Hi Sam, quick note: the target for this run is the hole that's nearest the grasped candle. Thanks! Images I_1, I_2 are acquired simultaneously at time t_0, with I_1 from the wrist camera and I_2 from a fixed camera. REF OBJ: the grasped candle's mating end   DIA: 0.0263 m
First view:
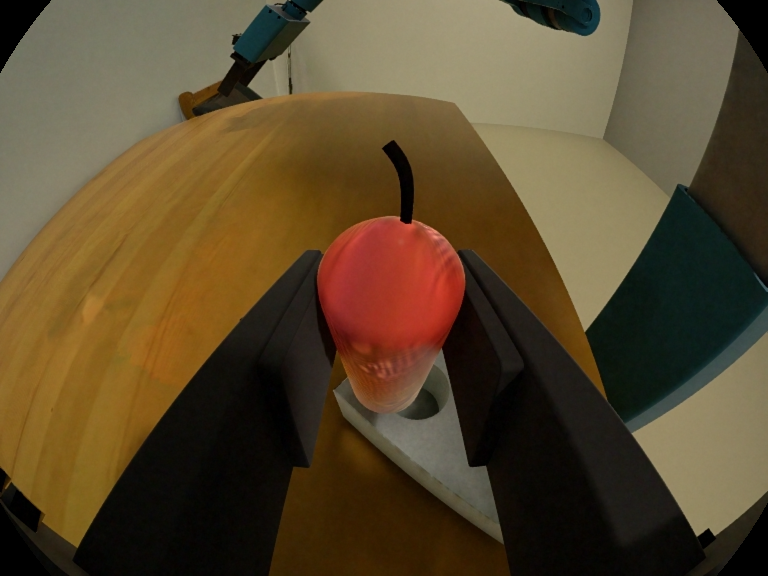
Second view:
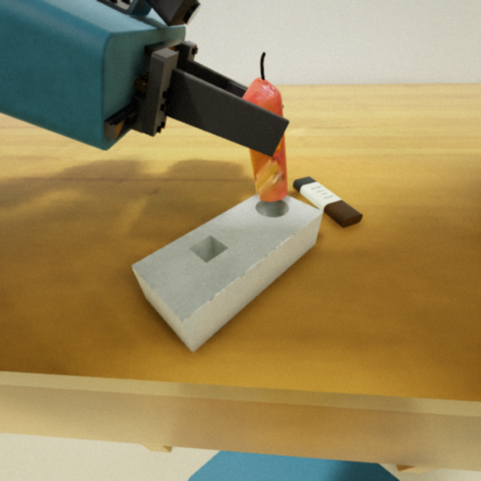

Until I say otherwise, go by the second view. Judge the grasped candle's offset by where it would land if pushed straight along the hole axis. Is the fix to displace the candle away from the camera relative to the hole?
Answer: No
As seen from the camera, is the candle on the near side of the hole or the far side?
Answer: far
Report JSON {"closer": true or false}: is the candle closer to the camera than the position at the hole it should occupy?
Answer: {"closer": false}
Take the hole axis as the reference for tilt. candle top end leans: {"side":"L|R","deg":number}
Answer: {"side":"L","deg":9.4}
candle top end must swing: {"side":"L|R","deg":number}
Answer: {"side":"R","deg":9.4}
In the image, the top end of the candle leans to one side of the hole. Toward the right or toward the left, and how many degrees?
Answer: Toward the left, 9.4°
